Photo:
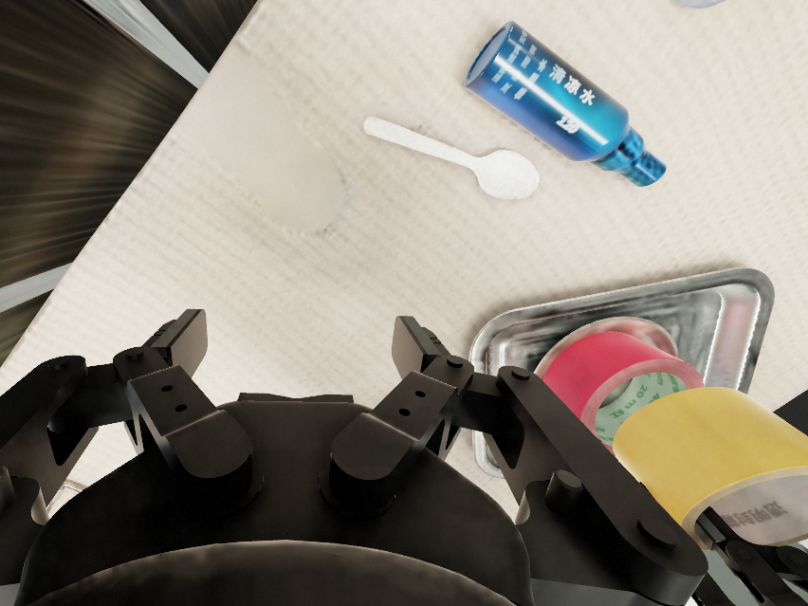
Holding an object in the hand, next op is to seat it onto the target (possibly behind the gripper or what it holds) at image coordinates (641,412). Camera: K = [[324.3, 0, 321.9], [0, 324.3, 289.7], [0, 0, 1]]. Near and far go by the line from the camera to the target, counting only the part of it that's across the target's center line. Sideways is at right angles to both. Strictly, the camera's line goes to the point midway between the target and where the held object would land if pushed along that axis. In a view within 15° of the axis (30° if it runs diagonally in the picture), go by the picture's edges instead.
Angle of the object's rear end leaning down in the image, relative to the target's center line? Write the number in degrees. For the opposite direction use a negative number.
+10

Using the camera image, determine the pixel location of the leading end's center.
(680, 431)

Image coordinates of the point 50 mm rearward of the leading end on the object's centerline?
(757, 502)

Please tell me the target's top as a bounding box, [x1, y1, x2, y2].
[580, 358, 705, 460]

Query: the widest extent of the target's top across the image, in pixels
134 px

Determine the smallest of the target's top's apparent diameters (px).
89 px

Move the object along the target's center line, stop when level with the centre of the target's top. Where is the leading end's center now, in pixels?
(646, 408)

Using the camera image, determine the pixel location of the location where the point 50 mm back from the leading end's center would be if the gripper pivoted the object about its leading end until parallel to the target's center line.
(771, 493)
